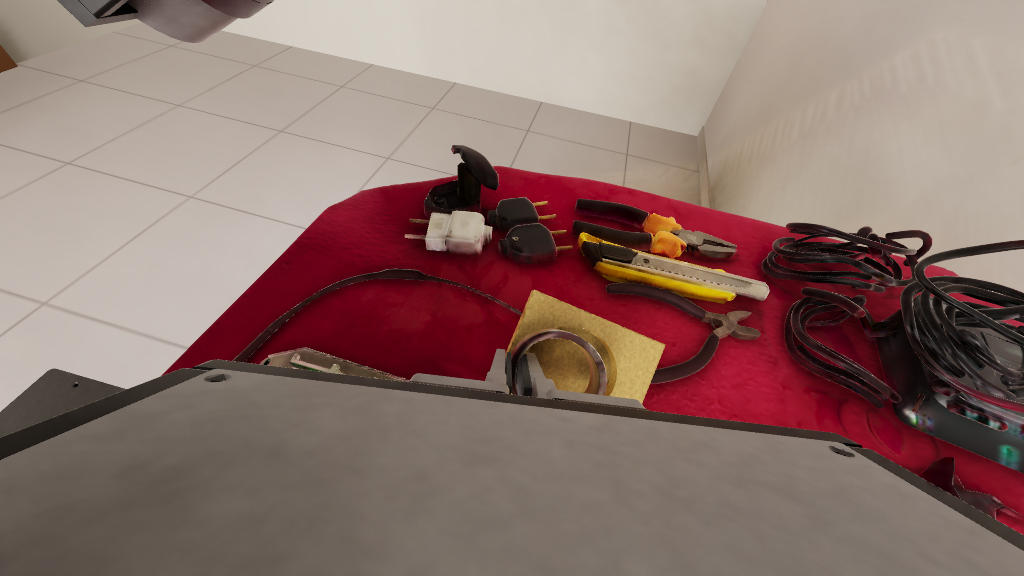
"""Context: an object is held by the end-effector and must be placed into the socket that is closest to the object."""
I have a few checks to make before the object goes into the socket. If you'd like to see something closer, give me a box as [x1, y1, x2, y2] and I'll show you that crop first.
[430, 270, 650, 490]
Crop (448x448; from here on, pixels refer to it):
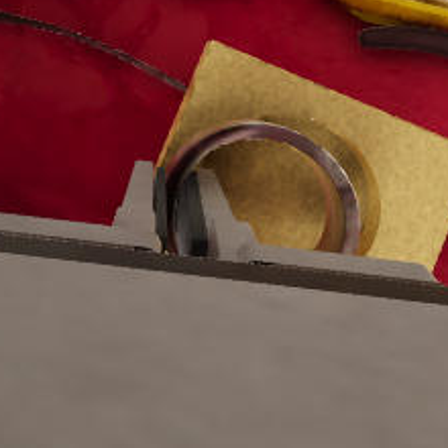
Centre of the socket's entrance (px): (288, 203)
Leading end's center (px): (250, 206)
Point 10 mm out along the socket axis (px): (296, 210)
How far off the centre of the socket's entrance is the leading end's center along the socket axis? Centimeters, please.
Unclear from nearly end-on: about 0 to 1.2 cm. A look from the side would settle it.
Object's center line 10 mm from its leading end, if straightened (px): (256, 214)
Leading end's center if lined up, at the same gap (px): (290, 205)
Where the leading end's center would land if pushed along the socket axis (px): (248, 204)
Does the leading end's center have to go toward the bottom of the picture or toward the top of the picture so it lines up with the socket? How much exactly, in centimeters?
0.0 cm
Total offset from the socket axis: 1.0 cm
